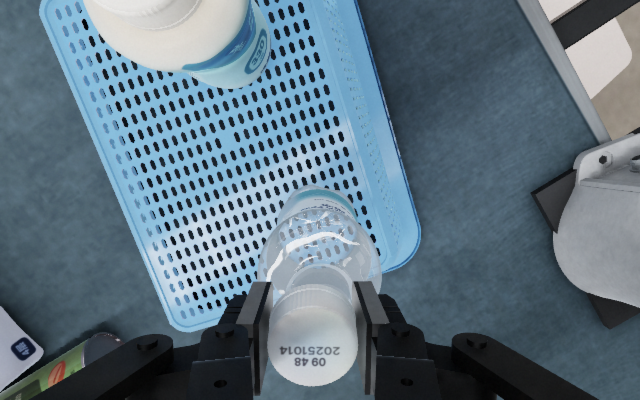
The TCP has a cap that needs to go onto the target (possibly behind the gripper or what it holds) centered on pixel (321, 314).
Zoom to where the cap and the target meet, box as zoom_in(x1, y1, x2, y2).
zoom_in(230, 230, 400, 400)
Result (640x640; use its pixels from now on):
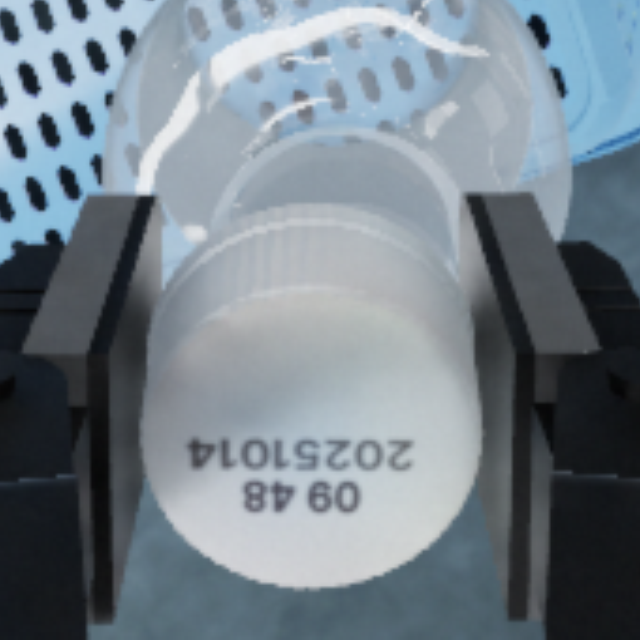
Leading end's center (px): (311, 353)
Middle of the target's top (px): (343, 317)
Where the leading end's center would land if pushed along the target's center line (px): (312, 286)
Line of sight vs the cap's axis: 30.5°

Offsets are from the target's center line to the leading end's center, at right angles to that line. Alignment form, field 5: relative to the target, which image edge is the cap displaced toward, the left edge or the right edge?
Left edge
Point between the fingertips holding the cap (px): (310, 314)
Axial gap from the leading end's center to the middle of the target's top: 14.6 mm

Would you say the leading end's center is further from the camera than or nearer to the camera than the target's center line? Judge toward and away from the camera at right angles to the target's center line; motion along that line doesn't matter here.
Nearer

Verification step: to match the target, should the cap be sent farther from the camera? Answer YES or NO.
YES
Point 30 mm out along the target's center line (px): (350, 476)
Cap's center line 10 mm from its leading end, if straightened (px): (311, 406)
